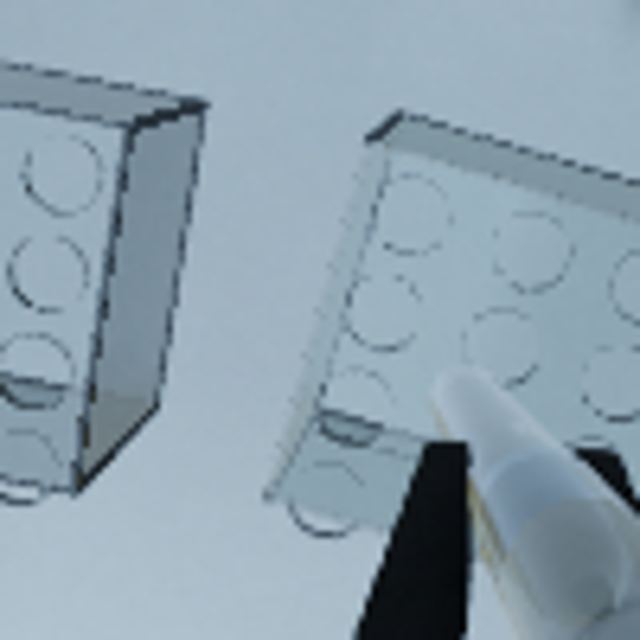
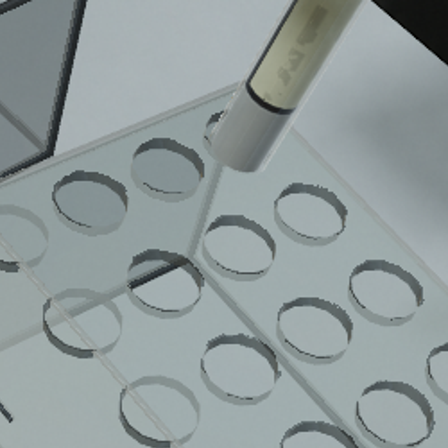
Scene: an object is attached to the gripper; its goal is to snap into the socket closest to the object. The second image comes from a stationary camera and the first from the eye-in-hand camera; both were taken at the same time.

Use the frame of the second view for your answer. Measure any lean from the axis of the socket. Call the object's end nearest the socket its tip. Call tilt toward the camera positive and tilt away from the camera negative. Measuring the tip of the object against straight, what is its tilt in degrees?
+7.2°
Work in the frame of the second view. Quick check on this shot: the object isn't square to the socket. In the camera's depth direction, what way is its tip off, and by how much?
Toward the camera, 7.2°
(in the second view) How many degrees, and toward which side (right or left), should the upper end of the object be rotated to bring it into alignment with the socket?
11.0° to the left
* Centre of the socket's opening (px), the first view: (501, 348)
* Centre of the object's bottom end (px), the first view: (464, 398)
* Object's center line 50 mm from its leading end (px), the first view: (496, 448)
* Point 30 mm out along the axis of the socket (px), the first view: (491, 406)
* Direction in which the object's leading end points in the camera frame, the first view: [-0.10, 0.05, 0.99]
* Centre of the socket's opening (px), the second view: (239, 244)
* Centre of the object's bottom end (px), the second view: (236, 152)
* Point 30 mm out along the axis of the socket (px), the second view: (286, 106)
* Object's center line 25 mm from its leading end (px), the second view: (313, 25)
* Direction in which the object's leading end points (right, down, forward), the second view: [-0.43, 0.60, 0.67]
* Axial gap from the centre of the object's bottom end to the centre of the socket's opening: 18.9 mm
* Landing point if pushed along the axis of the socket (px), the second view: (210, 237)
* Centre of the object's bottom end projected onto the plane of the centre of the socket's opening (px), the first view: (473, 362)
